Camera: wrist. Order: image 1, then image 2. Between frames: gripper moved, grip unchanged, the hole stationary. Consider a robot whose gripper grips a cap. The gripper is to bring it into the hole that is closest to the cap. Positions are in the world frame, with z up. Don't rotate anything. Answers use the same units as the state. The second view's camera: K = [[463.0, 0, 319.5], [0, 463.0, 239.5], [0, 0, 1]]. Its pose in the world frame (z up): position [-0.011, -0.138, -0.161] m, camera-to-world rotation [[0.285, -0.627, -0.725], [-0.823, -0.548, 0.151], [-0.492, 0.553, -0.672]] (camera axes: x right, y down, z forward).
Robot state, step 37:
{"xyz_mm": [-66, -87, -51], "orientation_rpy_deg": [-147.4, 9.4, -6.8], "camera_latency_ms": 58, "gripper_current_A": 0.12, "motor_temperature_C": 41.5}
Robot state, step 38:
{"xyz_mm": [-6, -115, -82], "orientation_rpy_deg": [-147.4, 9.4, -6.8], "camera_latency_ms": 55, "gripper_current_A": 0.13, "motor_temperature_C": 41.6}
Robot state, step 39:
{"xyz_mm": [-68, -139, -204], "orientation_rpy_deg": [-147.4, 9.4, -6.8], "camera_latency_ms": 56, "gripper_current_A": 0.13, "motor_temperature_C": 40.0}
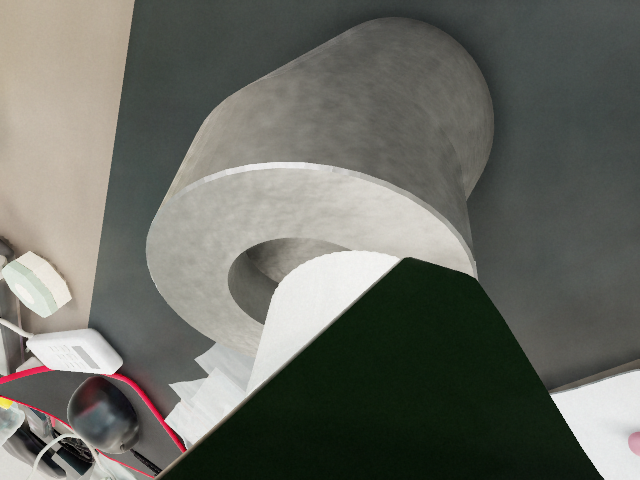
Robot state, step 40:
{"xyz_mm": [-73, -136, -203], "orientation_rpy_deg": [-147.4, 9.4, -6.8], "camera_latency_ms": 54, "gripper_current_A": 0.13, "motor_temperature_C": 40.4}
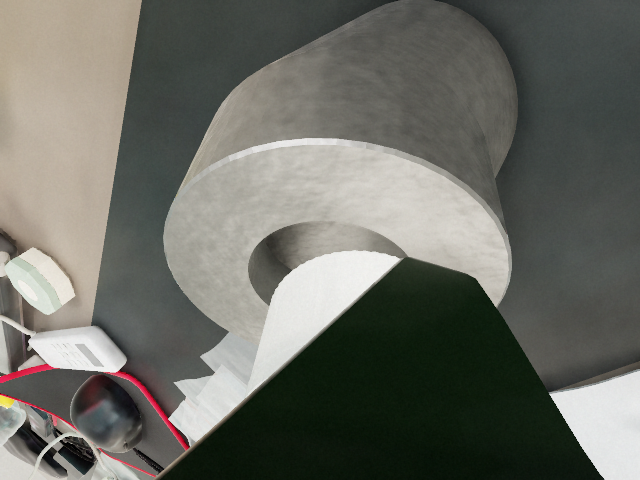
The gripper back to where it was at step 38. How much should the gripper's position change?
[67, 21, 121]
